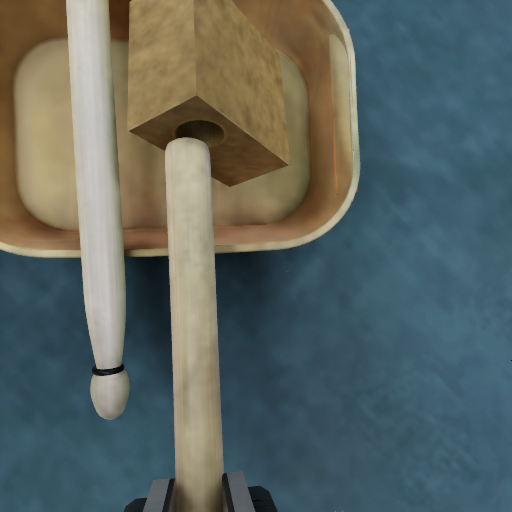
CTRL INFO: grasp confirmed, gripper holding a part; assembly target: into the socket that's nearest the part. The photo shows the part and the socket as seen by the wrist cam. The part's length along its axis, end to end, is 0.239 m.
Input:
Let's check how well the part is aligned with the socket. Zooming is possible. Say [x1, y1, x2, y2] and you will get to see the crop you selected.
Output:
[90, 80, 300, 290]
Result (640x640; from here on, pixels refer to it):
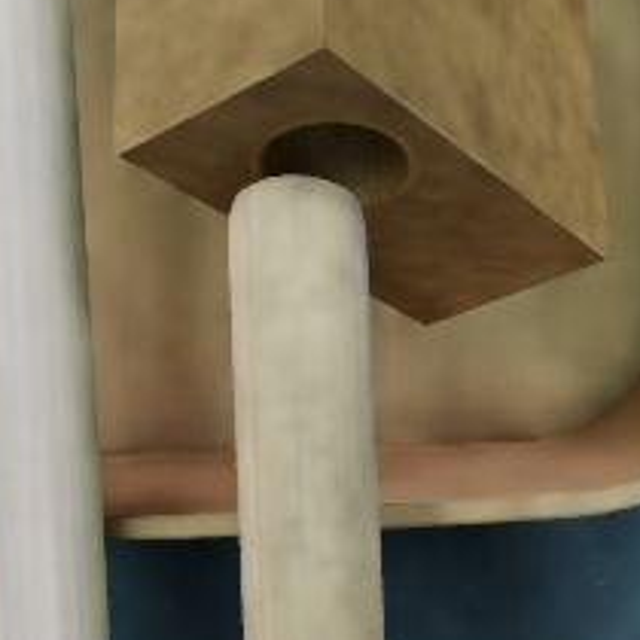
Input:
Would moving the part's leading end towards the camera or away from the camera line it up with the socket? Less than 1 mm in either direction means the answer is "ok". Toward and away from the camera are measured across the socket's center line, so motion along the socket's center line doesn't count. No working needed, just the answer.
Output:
ok
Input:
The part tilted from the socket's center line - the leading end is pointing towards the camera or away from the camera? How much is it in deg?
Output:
towards, 7.8°
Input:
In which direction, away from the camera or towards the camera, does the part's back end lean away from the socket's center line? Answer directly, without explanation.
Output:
away
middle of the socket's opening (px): (334,167)
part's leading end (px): (295,191)
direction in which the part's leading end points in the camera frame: [-0.05, -0.99, 0.16]
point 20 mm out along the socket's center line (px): (340,323)
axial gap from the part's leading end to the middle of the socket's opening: 3.4 mm
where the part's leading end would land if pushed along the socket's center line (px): (295,165)
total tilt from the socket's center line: 7.8°
